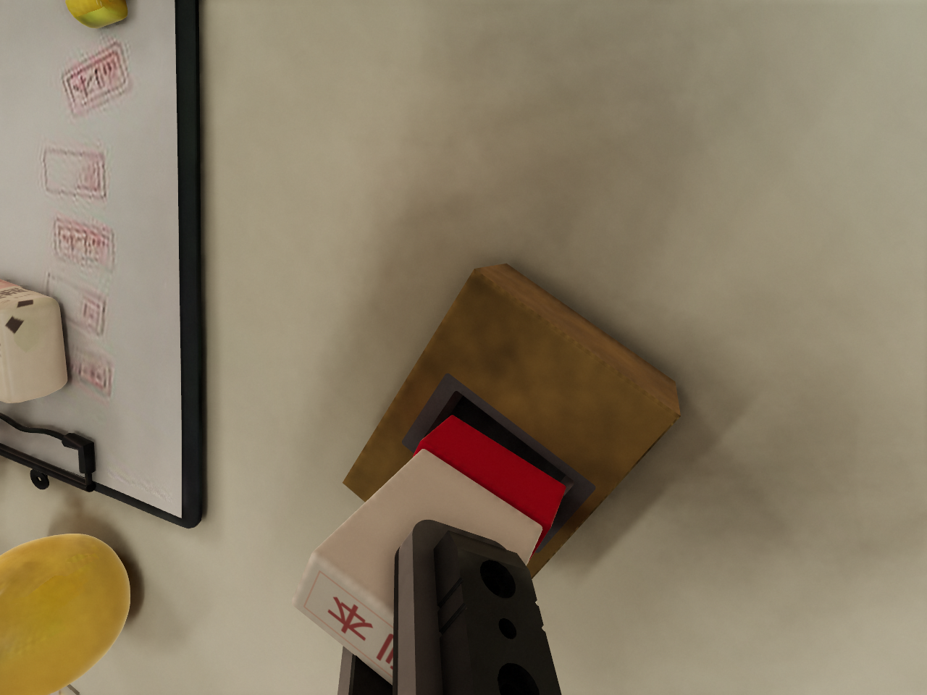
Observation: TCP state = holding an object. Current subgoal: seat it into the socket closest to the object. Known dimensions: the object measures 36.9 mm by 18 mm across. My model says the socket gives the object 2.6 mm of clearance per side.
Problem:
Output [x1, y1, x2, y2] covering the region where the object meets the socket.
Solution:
[290, 295, 690, 695]
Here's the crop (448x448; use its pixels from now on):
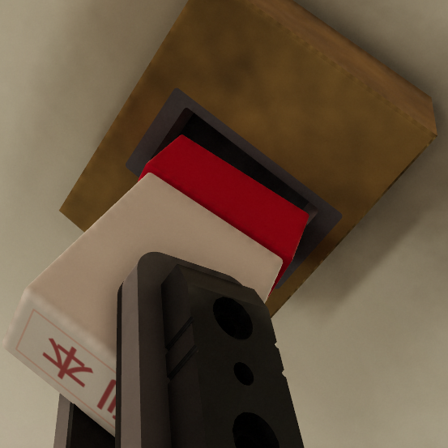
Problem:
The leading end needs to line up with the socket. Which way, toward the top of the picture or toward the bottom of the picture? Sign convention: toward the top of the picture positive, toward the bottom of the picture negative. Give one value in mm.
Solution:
+1
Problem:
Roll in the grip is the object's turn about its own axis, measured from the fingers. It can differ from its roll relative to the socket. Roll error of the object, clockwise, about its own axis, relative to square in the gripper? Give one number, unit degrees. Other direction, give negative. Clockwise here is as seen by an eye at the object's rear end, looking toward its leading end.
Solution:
-8
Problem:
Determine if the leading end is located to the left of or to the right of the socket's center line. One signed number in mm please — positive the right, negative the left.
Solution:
+2
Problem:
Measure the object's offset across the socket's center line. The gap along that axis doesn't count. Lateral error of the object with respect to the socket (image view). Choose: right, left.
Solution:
Right
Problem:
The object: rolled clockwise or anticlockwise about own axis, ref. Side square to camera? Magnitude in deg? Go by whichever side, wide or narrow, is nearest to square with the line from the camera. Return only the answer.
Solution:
anticlockwise, 5°
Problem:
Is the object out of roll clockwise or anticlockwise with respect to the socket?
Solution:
anticlockwise
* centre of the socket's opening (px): (226, 188)
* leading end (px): (228, 200)
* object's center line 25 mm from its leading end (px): (192, 250)
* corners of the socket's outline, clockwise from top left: (185, 106), (320, 210), (267, 270), (143, 170)
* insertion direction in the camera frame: [0.35, -0.20, 0.92]
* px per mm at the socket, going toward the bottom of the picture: 3.6
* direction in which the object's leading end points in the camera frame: [0.36, -0.20, 0.91]
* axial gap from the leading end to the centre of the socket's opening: 5 mm
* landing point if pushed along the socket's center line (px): (234, 192)
